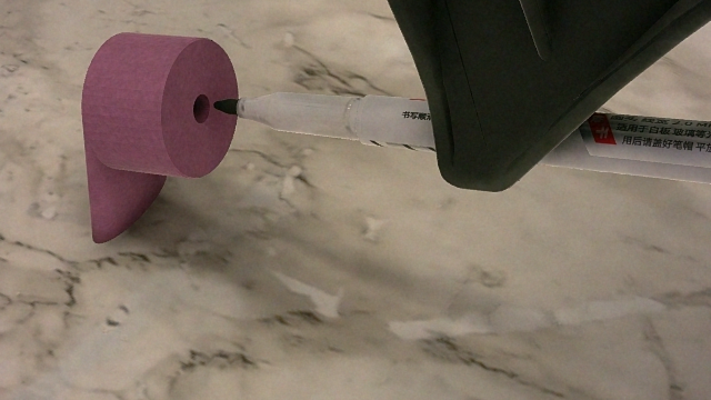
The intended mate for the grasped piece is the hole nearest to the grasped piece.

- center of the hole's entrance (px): (201, 108)
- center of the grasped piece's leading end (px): (214, 104)
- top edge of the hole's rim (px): (202, 94)
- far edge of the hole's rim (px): (209, 109)
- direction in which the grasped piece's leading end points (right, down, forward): [-0.89, -0.11, 0.45]
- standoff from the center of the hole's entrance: 0 mm
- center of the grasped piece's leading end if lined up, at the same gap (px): (203, 109)
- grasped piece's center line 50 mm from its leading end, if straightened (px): (427, 125)
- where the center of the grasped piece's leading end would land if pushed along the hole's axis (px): (212, 104)
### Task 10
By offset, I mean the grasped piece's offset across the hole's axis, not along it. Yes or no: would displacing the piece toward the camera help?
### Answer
Yes
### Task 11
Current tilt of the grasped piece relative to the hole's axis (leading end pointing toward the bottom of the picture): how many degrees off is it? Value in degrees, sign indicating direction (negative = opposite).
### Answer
0
